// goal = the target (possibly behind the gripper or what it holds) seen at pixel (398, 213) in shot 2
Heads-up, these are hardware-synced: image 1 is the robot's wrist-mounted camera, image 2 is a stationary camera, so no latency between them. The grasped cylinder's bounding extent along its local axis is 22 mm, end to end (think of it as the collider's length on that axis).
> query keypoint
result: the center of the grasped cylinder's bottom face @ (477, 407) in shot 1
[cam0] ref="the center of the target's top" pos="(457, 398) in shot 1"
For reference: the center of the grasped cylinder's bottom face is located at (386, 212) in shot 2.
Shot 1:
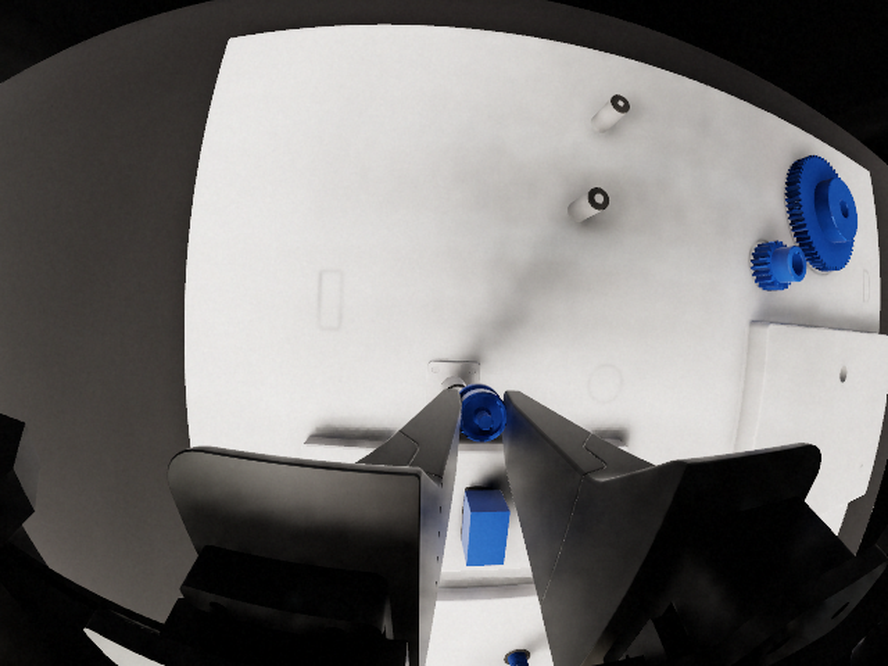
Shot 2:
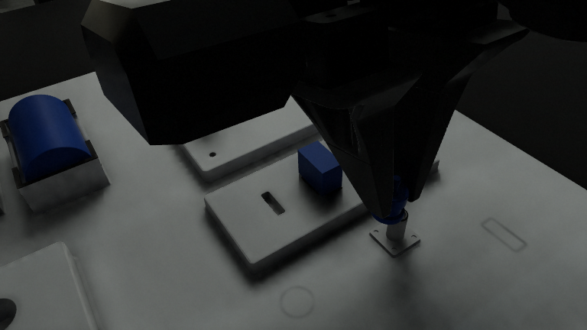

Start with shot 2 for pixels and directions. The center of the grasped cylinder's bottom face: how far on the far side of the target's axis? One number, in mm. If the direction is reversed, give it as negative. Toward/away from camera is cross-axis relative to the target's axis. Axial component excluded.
-2.9
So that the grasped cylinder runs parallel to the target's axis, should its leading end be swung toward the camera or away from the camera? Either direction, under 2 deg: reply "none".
none
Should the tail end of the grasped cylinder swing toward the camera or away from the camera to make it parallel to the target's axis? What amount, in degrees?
0 deg
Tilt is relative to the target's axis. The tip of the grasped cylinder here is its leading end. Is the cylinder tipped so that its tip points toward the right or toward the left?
Its tip points toward the left.
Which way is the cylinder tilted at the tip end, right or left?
Left
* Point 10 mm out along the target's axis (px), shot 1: (461, 405)
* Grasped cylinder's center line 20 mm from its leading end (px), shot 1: (485, 421)
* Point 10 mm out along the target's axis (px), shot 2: (401, 198)
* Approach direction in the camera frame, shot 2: [0.04, 0.73, 0.68]
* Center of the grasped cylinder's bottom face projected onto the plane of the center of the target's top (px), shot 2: (386, 216)
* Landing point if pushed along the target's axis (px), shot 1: (475, 405)
